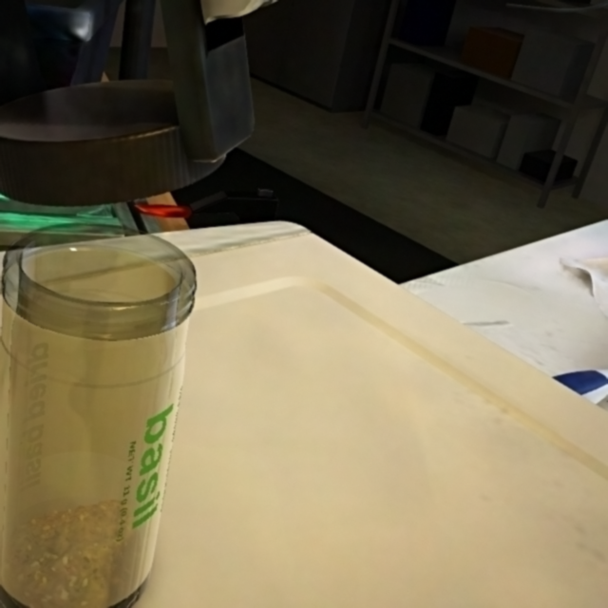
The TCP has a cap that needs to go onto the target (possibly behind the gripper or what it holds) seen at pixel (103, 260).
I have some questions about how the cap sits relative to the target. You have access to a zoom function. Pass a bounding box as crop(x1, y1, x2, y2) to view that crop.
crop(0, 10, 350, 360)
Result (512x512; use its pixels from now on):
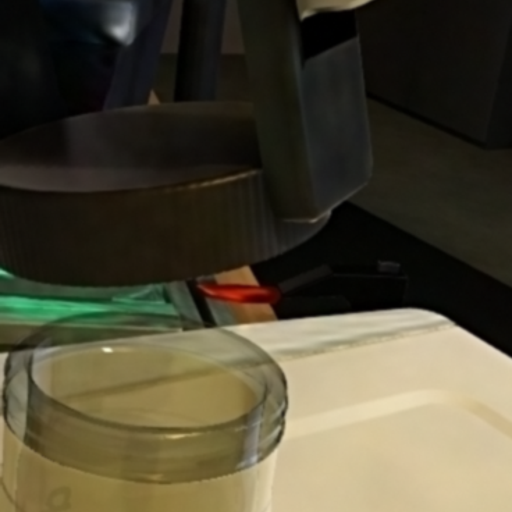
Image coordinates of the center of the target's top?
[152, 366]
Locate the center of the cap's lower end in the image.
[163, 225]
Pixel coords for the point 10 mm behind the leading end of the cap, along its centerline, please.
[151, 160]
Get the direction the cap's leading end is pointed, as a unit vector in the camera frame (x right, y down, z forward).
[0.05, 0.88, 0.48]
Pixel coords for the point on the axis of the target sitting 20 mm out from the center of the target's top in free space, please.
[163, 253]
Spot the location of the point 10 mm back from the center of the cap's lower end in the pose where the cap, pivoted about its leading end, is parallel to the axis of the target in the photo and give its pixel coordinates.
[169, 162]
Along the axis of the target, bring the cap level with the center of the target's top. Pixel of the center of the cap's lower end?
[148, 375]
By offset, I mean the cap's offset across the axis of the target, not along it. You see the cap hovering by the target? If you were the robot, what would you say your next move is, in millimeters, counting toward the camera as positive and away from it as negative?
-3 mm
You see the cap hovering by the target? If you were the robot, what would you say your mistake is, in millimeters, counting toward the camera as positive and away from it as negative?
+3 mm
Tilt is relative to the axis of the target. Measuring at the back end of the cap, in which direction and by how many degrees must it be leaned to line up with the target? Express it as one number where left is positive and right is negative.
-15°
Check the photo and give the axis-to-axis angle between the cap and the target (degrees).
15°
